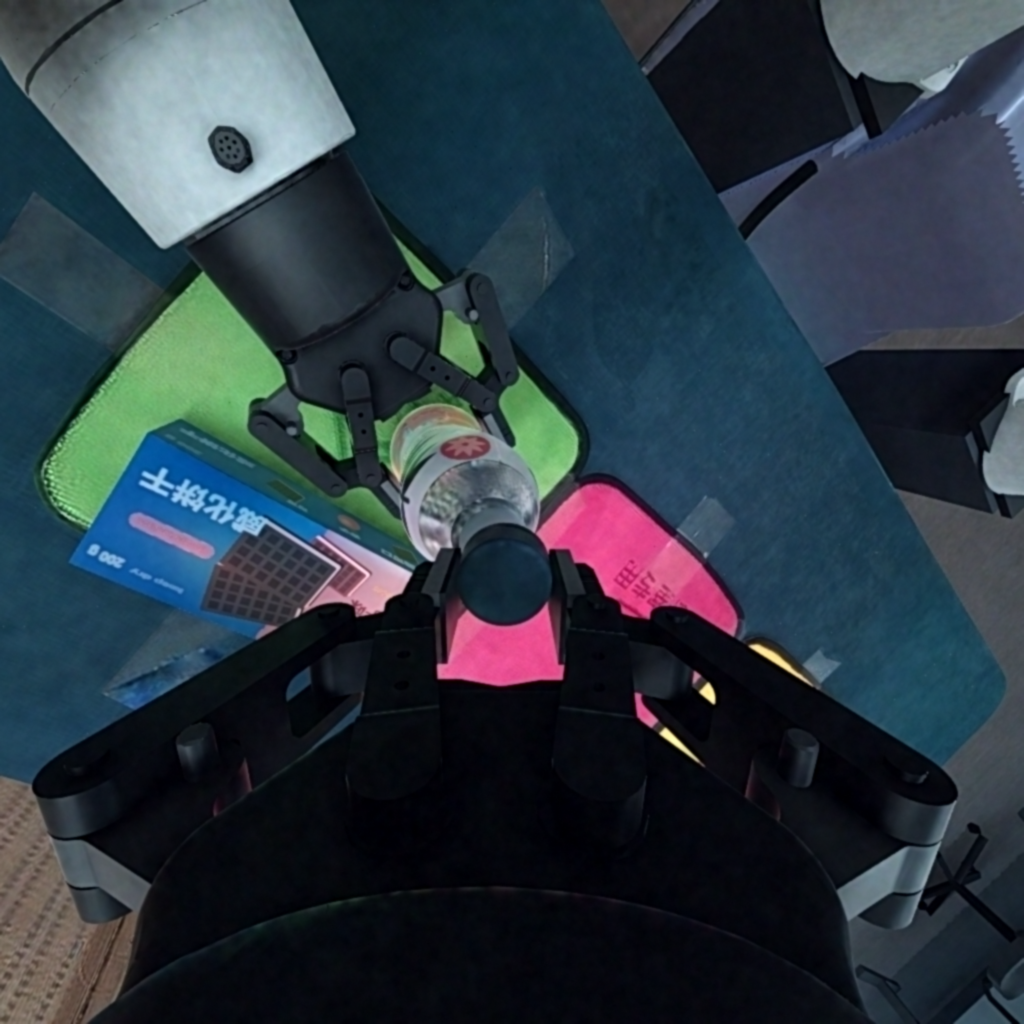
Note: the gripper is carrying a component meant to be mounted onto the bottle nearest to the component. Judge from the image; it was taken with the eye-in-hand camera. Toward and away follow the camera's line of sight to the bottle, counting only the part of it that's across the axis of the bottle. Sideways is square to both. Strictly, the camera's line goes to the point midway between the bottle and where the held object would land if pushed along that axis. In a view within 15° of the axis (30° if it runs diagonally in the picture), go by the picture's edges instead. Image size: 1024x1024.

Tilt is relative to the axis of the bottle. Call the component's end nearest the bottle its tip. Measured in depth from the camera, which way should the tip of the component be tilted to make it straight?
Toward the camera
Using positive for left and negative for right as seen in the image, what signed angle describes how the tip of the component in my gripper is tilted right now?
-11.7°
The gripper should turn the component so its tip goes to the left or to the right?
So the tip goes to the left.
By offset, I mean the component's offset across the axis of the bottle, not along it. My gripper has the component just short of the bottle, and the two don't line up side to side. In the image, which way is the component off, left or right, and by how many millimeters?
Left, 0.9 mm
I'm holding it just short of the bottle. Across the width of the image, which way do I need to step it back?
To the right.
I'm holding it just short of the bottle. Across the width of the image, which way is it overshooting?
To the left.
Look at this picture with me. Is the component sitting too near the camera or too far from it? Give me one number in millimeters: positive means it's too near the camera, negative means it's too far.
-1.2 mm
